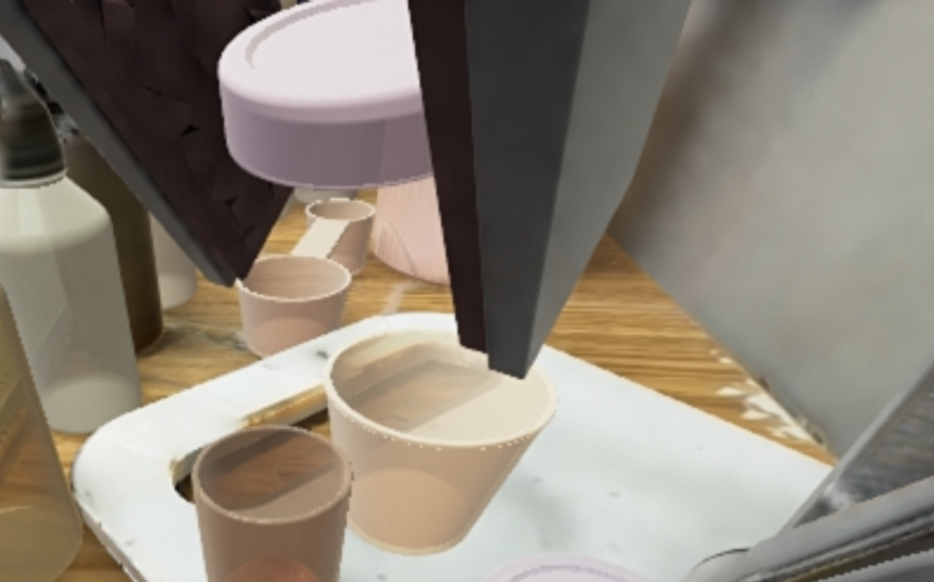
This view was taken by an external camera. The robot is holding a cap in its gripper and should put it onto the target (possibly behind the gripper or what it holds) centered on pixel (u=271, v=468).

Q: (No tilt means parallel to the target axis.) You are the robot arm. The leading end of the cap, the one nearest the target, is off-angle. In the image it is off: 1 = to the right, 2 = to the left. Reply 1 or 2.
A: 1

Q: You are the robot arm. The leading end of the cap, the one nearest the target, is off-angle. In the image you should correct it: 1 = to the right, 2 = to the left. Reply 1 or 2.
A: 2

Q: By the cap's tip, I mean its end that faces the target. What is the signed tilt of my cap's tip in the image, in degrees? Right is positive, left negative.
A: 5.8°

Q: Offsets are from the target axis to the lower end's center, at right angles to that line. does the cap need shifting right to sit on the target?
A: no

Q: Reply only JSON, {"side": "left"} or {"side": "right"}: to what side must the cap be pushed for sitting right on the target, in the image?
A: {"side": "left"}

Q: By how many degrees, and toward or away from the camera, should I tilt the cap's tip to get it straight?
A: 9.6 degrees, toward the camera.

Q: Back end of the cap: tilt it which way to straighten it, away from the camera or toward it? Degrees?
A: Away from the camera, 9.6°

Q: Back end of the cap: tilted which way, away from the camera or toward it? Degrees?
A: Toward the camera, 9.6°

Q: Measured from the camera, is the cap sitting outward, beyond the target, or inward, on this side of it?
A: Inward

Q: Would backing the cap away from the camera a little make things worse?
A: No
